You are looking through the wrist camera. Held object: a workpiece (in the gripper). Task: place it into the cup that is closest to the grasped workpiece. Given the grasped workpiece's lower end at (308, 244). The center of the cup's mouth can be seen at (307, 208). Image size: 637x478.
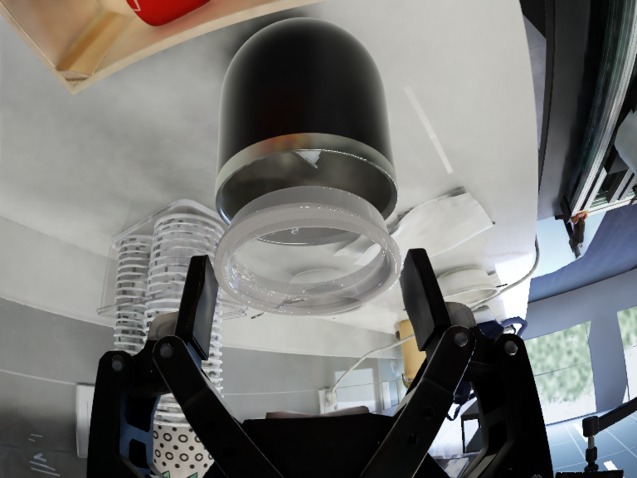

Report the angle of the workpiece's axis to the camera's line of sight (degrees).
54
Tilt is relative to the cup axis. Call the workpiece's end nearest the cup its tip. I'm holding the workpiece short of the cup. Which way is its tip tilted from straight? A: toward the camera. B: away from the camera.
B
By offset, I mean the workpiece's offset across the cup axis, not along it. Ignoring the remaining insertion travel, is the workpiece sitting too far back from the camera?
Yes.
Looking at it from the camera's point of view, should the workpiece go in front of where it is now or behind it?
front
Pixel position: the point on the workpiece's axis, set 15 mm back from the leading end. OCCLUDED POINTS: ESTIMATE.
(309, 273)
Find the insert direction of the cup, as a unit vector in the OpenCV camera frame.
[-0.05, -0.91, 0.42]
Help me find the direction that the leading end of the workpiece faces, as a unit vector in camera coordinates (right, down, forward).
[-0.06, -0.79, 0.61]
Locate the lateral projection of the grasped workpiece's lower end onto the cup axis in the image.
(308, 232)
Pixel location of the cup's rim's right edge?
(393, 206)
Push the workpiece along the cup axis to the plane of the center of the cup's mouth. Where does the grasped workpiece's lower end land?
(307, 221)
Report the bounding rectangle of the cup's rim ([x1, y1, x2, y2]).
[219, 152, 392, 244]
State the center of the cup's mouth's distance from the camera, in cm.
14.1 cm
